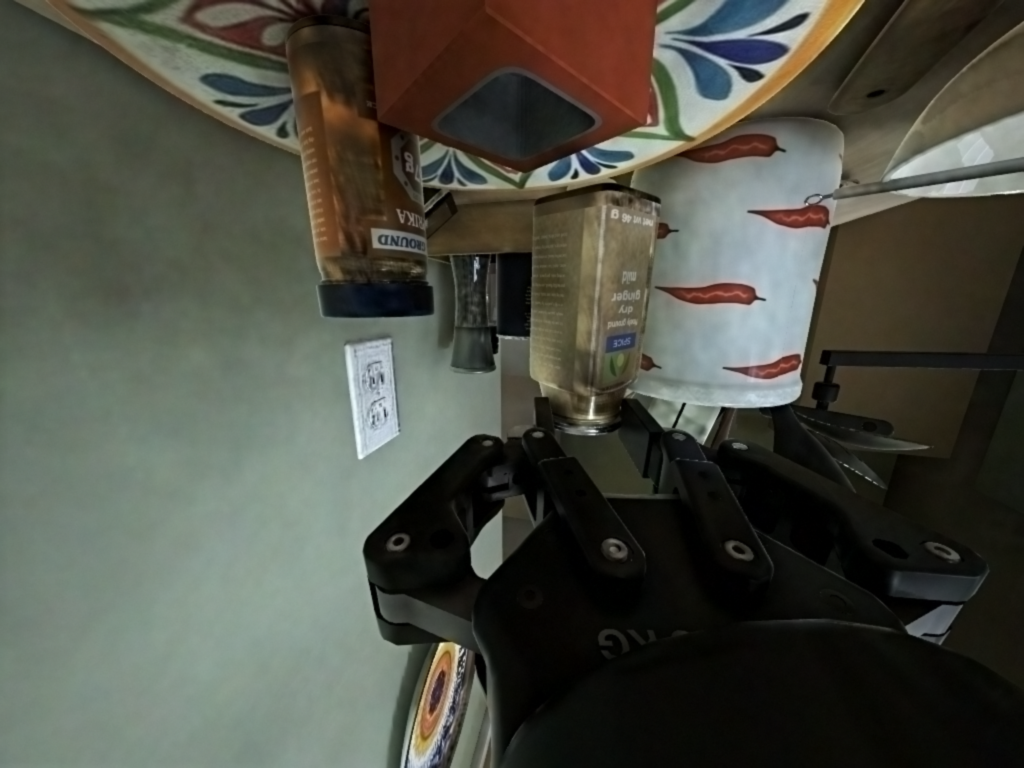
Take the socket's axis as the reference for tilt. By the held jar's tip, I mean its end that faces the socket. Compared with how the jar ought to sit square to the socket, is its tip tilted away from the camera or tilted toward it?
Toward it

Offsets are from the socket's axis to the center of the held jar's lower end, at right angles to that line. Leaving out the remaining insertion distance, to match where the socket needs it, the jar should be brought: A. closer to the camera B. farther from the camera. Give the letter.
A

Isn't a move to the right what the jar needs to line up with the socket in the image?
No

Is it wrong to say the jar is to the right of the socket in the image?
No

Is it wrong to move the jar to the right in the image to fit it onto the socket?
Yes
